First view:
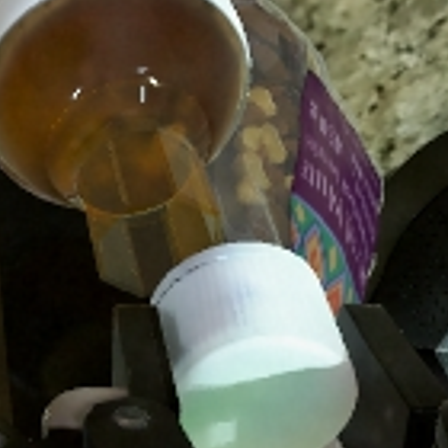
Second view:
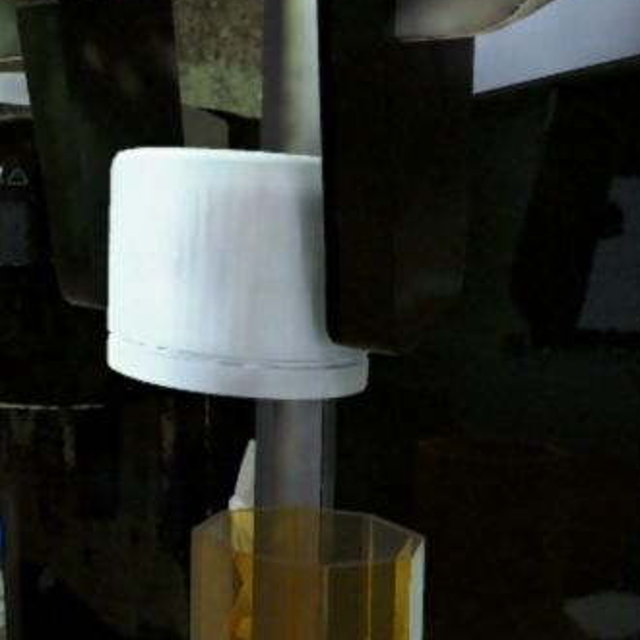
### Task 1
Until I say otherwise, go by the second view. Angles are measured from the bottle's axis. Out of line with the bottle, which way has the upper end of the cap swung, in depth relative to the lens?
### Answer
Toward the lens
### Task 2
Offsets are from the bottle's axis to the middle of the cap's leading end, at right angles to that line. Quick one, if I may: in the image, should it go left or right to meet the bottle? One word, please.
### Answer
right
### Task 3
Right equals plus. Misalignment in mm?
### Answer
-8.5 mm
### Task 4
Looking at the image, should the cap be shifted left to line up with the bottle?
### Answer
No
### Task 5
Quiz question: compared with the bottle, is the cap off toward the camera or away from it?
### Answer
Away from it
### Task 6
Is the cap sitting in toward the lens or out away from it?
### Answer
out
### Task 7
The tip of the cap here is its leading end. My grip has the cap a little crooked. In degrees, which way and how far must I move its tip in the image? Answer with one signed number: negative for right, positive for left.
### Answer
-5°
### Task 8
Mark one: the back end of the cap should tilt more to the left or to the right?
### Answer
left
